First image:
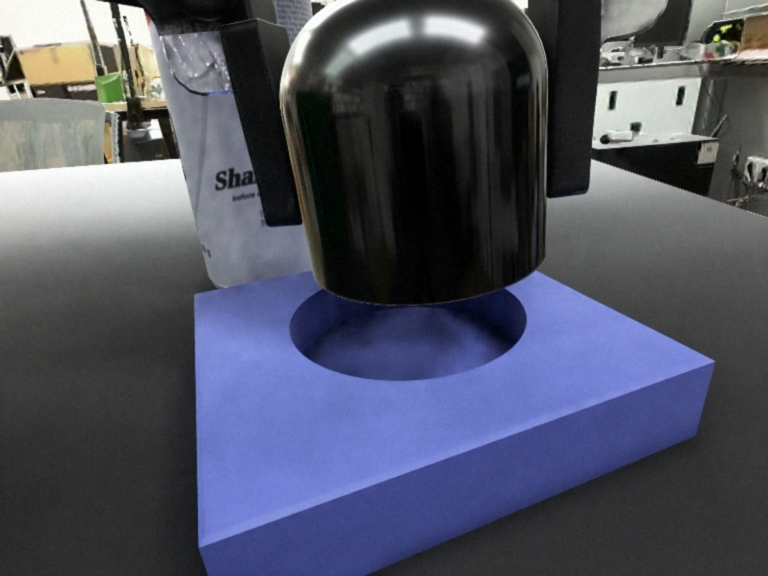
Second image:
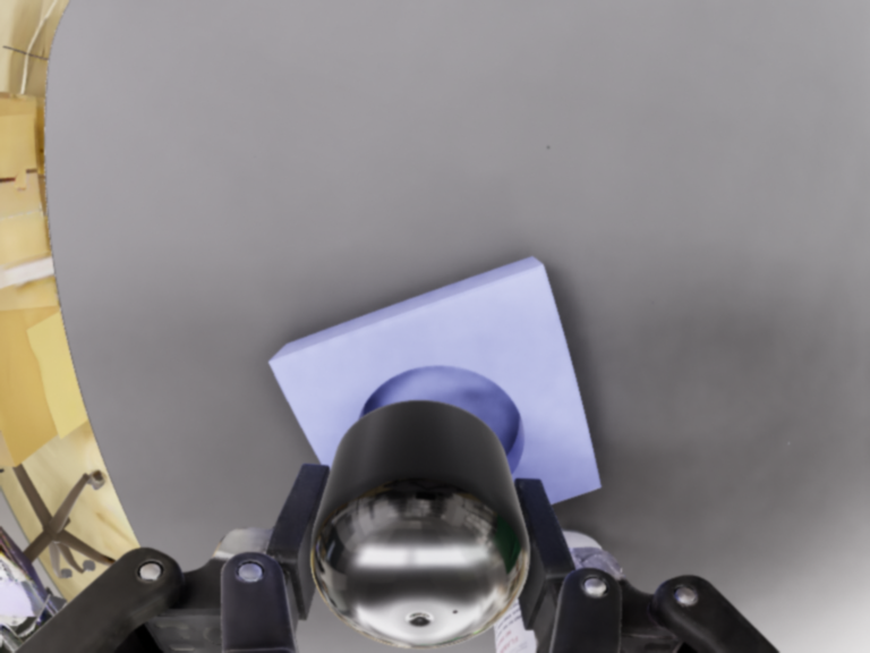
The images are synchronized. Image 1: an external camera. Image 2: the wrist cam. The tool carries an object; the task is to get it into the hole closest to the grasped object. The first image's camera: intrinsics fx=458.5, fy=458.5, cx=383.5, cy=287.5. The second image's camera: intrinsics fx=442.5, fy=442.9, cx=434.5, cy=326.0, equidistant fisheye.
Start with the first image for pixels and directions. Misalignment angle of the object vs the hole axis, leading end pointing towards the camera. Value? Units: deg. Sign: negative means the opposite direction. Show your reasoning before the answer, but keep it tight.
Leading end at (425, 254)
50 mm back along its center line: (402, 5)
If it were straight, that would be at (417, 4)
The difference has a component of 0.2 px towards the camera
At about 0.8 px/mm, that's 0.2 / 0.8 = 0.2 mm
Its back end leans asin(0.2 / 50) = 0° that way
So: 0
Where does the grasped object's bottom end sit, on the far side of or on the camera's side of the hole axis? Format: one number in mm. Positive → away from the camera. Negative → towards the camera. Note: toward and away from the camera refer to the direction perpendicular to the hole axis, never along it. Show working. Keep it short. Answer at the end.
The first image: leading end at (425, 254), hole at (405, 311)
The second image: leading end at (420, 477), hole at (439, 443)
Let g be the gap along the axis, d the offset away from the first image's camera, and s the offset to the right in the first image
s ≈ 5.2 mm
In the first image it looks 13.1 mm out along the axis: 0.89 g + 0.46 d - 0.01 s = 13.1
In the second image it looks 10.5 mm out along the axis: 0.53 g + 0.85 d - 0.02 s = 10.5
Solving: g = 12.3 mm, d = 4.8 mm
So: 4.8
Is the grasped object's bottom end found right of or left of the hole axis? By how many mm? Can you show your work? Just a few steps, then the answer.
Leading end at (425, 254), hole at (405, 311)
Gap along the axis ≈ 12.4 mm
Pushed straight in, it lands at (427, 302)
Its miss has a component of 22.0 px right
Scale that way ≈ 4.19 px/mm
Offset = 22.0 / 4.19 = 5.3 mm
So: right, 5.3 mm
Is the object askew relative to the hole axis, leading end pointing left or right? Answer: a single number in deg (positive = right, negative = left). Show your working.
Leading end at (425, 254)
50 mm back along its center line: (402, 5)
If it were straight, that would be at (417, 4)
The difference has a component of 15.6 px left
At about 5.34 px/mm, that's 15.6 / 5.34 = 2.9 mm
Its back end leans asin(2.9 / 50) = 3° that way, so its leading end points right
So: 3
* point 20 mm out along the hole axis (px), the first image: (401, 229)
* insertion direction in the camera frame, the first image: [0.07, 0.91, 0.41]
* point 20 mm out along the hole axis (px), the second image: (438, 480)
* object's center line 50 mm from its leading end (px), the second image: (419, 610)
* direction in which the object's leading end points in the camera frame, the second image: [-0.02, -0.29, 0.96]
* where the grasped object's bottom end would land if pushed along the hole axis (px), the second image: (422, 454)
